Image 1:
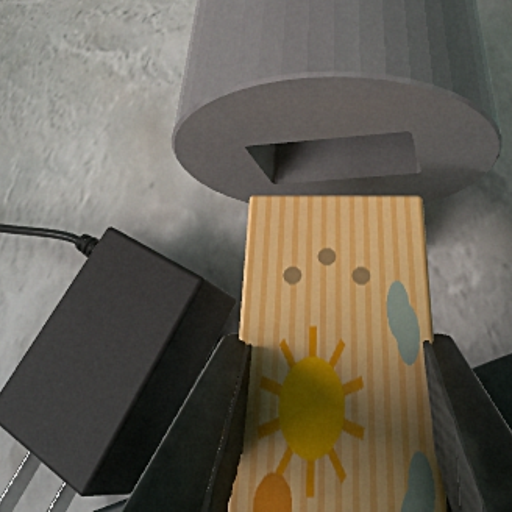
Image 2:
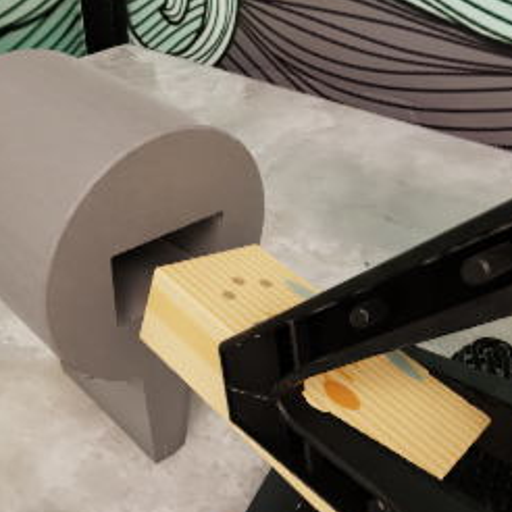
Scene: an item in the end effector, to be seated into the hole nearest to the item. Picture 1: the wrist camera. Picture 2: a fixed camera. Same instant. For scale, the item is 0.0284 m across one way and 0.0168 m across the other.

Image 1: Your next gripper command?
Tilt the item's back end 5° toward the camera, pivoting on its leading end. Turn it 12° counterclockwise, as seen from its back end. Then push it straight in.
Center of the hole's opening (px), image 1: (336, 160)
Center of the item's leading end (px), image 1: (336, 208)
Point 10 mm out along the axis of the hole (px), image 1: (336, 214)
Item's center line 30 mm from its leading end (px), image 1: (336, 413)
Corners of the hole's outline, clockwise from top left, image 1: (243, 146), (411, 131), (421, 172), (273, 184)
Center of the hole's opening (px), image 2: (171, 268)
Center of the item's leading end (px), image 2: (199, 287)
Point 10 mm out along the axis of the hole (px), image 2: (202, 290)
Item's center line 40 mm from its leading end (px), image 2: (348, 412)
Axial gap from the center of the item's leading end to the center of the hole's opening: 9.0 mm
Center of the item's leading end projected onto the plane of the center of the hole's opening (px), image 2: (171, 267)
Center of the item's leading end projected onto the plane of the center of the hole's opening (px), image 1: (336, 159)
